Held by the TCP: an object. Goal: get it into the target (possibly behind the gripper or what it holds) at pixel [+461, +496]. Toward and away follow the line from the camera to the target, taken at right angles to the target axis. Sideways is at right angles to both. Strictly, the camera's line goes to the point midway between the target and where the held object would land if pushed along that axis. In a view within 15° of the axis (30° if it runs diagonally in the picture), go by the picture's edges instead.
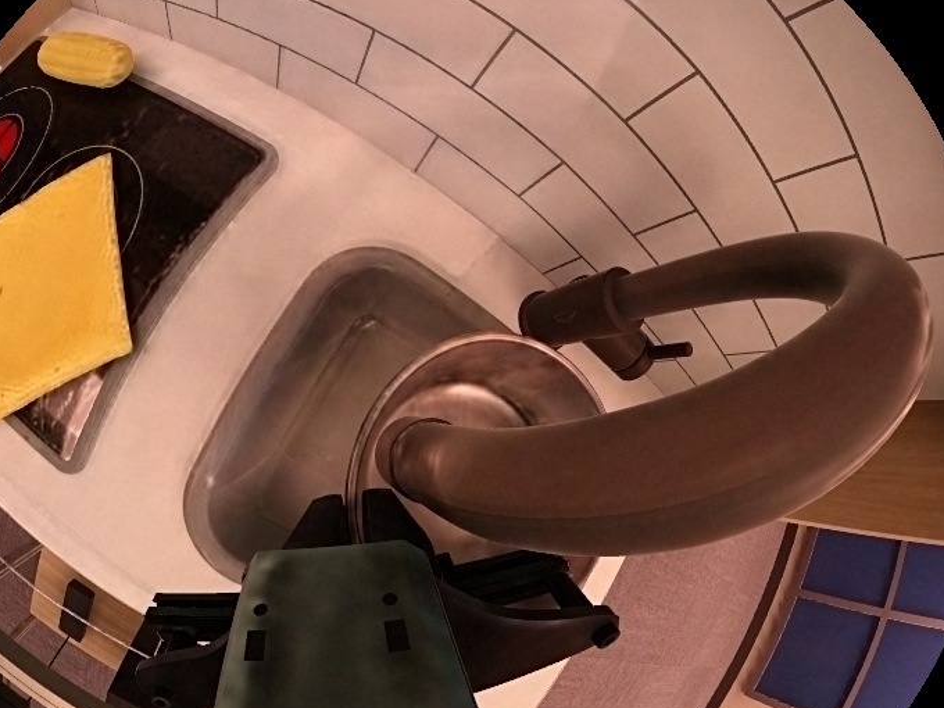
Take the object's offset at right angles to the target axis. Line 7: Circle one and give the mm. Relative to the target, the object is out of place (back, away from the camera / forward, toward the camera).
Forward, toward the camera, 15.1 mm

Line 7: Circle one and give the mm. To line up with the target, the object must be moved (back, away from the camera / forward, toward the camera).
Back, away from the camera, 15.1 mm

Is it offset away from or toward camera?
Toward

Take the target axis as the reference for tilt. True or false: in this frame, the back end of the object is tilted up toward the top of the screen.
True

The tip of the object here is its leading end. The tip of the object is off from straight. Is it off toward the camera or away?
away

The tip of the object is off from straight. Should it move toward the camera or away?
toward

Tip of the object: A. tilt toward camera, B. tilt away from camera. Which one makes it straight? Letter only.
A

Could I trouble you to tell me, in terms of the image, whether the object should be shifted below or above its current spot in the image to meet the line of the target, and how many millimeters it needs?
Below, 5.6 mm
